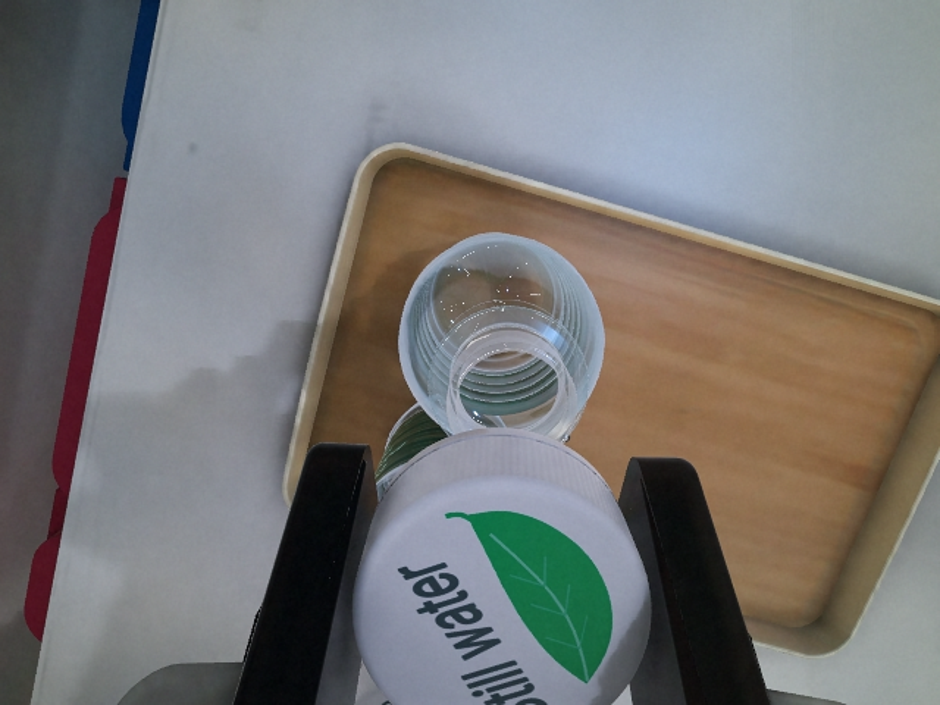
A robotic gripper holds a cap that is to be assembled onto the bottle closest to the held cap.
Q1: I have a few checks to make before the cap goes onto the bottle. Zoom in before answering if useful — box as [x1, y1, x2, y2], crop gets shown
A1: [200, 225, 680, 705]
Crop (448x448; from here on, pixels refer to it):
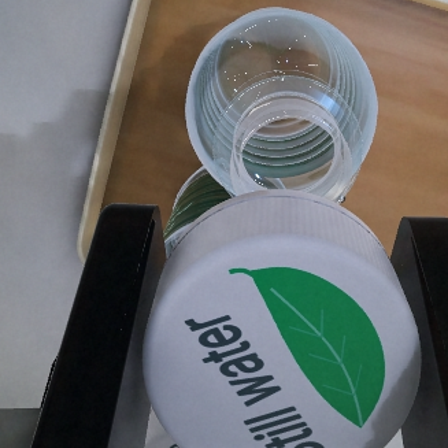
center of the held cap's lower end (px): x=277, y=303
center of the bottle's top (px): x=291, y=170
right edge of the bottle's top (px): x=353, y=163
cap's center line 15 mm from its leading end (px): x=281, y=369
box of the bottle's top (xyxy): [229, 109, 352, 228]
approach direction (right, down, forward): [0.02, -0.20, 0.98]
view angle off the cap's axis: 28 deg
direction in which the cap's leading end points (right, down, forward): [0.02, -0.18, 0.98]
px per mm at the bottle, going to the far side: 4.7
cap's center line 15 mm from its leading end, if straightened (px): x=281, y=371
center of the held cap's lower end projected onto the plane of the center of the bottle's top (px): x=272, y=200
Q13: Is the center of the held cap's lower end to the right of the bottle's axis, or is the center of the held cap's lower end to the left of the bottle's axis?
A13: left
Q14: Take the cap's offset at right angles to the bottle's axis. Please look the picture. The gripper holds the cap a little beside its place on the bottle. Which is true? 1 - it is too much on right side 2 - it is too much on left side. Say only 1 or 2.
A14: 2
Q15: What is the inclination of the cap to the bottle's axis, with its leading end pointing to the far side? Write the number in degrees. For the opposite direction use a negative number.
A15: 1
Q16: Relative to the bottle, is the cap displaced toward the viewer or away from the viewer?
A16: Away from the viewer
